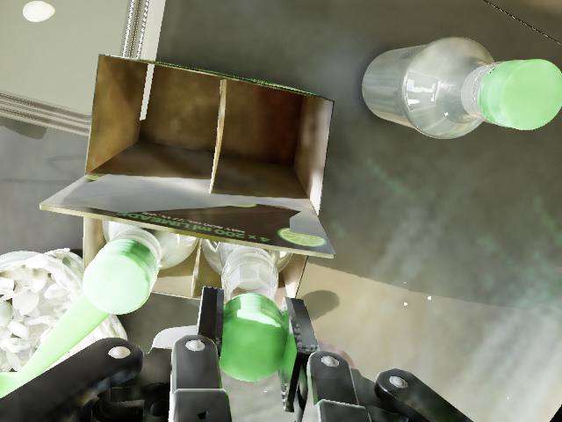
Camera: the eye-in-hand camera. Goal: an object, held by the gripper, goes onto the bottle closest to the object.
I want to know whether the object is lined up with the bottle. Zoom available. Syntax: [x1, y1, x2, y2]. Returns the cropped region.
[200, 250, 320, 370]
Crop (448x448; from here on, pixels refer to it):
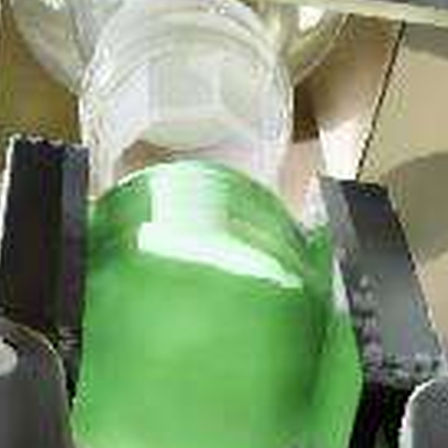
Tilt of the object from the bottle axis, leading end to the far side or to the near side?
Far side
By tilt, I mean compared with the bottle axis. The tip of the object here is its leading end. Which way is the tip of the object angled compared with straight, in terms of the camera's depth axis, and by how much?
Away from the camera, 5°
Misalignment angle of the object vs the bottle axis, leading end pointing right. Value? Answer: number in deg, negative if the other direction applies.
-2
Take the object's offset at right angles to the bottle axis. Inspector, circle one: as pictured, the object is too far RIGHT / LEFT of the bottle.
Left
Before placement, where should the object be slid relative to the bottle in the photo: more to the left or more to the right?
It should be slid more to the right.
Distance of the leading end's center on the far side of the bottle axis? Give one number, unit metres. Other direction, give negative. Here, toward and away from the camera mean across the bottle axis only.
0.0022
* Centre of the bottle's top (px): [189, 187]
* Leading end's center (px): [185, 278]
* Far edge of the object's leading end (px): [189, 393]
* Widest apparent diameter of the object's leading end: 256 px
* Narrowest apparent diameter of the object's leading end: 231 px
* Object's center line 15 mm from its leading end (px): [192, 354]
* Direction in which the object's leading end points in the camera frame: [-0.11, -0.21, 0.97]
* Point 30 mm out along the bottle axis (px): [194, 347]
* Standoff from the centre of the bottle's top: 0.0148 m
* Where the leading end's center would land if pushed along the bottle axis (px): [183, 205]
